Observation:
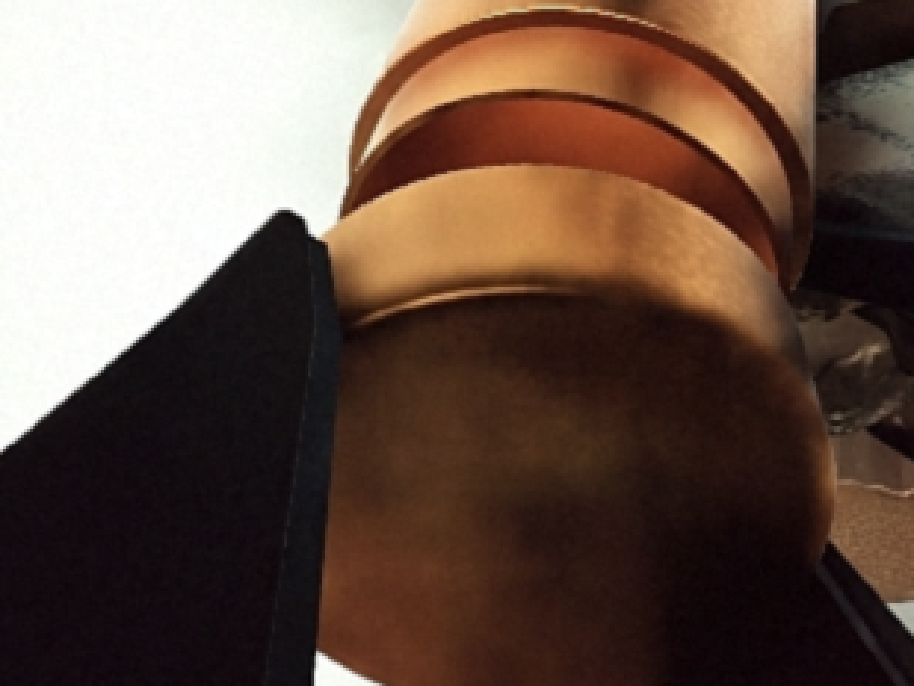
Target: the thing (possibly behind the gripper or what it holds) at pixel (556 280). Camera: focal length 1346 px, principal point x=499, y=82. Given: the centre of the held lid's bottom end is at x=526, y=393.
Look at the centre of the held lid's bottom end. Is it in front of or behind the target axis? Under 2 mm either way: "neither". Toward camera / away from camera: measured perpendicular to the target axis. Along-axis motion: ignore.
neither

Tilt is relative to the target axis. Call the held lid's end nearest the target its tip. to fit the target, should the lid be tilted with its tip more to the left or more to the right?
right

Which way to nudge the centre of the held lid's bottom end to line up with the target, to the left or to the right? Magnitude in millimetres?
0.1 mm right

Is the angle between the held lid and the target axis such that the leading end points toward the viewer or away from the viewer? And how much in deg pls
6 degrees away

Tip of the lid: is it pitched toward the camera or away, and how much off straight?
Away, 6°

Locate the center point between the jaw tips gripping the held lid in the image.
x=522, y=392

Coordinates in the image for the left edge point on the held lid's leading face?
x=251, y=355

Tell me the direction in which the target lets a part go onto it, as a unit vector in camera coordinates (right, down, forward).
[0.19, -0.54, 0.82]

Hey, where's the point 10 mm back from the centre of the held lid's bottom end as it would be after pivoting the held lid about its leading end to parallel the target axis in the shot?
x=494, y=527

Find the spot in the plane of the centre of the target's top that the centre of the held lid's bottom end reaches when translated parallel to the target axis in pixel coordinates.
x=553, y=283
